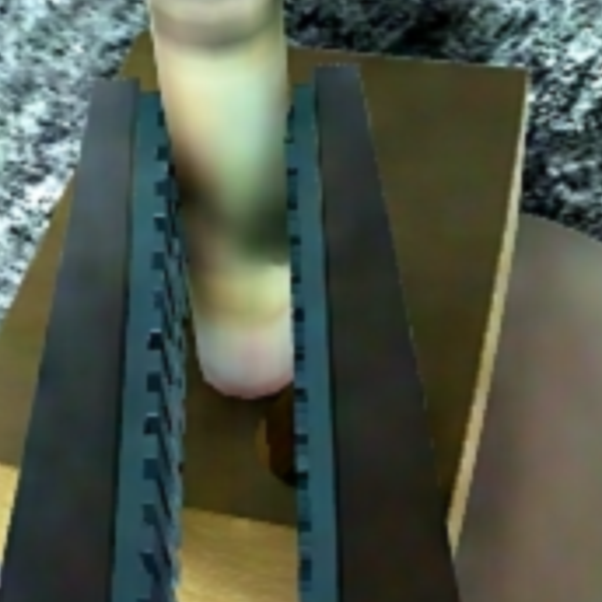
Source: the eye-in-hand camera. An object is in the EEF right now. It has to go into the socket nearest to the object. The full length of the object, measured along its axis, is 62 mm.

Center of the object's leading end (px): [251, 362]
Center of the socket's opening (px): [319, 436]
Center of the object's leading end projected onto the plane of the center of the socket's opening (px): [252, 364]
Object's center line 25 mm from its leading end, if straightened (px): [234, 242]
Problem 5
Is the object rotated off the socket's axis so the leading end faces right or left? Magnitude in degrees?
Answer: 1° left
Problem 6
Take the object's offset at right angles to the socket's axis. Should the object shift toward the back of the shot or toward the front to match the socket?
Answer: Toward the front
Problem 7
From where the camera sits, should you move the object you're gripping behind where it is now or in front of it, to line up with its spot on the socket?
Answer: In front
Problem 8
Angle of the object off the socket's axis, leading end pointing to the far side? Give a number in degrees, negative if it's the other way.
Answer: -4
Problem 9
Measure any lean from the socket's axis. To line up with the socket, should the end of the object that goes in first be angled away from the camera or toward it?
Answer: away
